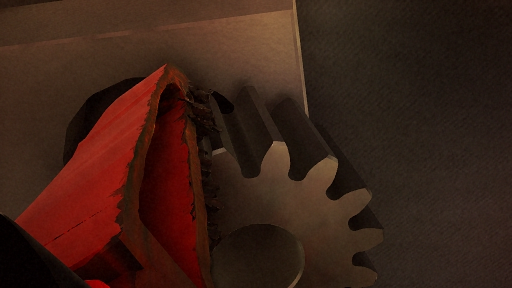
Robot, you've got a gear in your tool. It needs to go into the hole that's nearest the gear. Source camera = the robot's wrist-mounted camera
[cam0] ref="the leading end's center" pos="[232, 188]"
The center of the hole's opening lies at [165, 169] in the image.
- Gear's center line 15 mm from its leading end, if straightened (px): [226, 239]
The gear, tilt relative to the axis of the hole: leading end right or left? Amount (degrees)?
11.1° left
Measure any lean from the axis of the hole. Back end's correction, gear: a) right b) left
b
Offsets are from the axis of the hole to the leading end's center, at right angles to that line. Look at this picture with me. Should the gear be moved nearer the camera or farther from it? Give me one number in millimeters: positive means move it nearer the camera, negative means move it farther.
-6 mm
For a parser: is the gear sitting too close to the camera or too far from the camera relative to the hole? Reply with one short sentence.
It is too close to the camera.
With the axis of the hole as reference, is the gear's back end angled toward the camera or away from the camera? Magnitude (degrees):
9.6° toward
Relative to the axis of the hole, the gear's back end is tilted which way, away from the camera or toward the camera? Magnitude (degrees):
9.6° toward
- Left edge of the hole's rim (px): [62, 147]
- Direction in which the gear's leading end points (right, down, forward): [-0.18, -0.41, 0.89]
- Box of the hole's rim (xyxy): [63, 77, 268, 247]
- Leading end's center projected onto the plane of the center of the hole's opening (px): [236, 159]
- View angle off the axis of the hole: 35.8°
